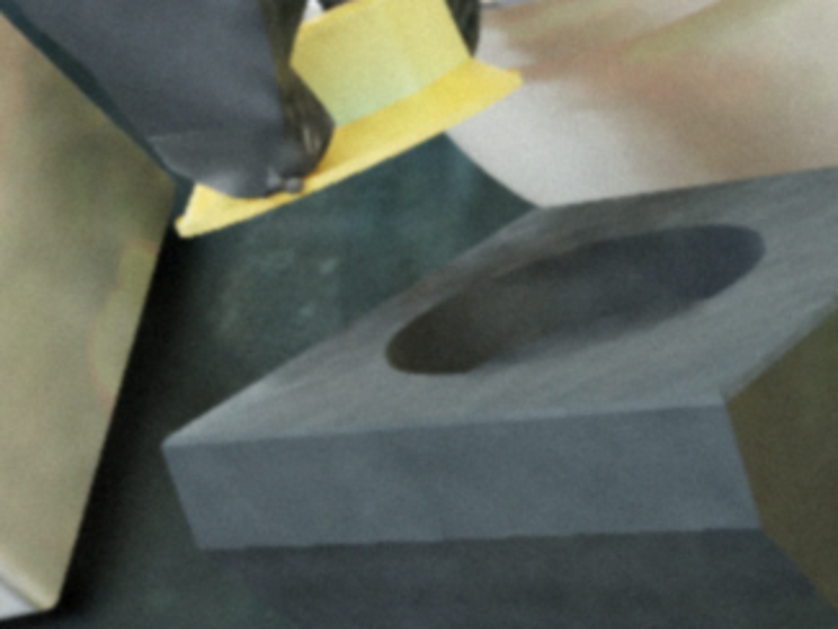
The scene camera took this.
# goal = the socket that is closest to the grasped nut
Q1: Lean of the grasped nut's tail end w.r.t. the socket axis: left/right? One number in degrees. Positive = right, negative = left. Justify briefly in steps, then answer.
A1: Leading end at (352, 156)
10 mm back along its center line: (305, 56)
If it were straight, that would be at (317, 52)
The difference has a component of 13.0 px left
At about 11.03 px/mm, that's 13.0 / 11.03 = 1.2 mm
Its tail end leans asin(1.2 / 10) = 7° that way, so its leading end points right
So: -7
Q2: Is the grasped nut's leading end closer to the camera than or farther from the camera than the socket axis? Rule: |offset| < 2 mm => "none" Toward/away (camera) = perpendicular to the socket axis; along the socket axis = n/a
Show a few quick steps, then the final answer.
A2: Leading end at (352, 156), socket at (575, 296)
Gap along the axis ≈ 17.1 mm
Pushed straight in, it lands at (408, 327)
Its miss has a component of 19.9 px farther from the camera
Scale that way ≈ 2.6 px/mm
Offset = 19.9 / 2.6 = 7.7 mm
So: farther
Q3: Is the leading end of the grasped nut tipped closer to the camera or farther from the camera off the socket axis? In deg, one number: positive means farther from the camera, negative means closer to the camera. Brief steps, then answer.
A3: If it were straight, the grasped nut would be seen about 81° from end-on
It's seen about 85° from end-on
Its tail end leans 85 - 81 = 4° farther from the camera, so its leading end points closer to the camera
So: -4
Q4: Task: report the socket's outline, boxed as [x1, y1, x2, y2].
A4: [385, 225, 767, 374]
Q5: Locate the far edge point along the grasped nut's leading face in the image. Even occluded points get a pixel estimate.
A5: (355, 139)
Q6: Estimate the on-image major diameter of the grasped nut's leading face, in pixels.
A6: 374
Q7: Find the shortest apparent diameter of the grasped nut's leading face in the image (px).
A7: 31
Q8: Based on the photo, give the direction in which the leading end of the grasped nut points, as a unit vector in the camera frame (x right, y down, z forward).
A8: [0.40, 0.89, 0.21]
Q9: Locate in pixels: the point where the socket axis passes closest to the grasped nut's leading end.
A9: (520, 118)
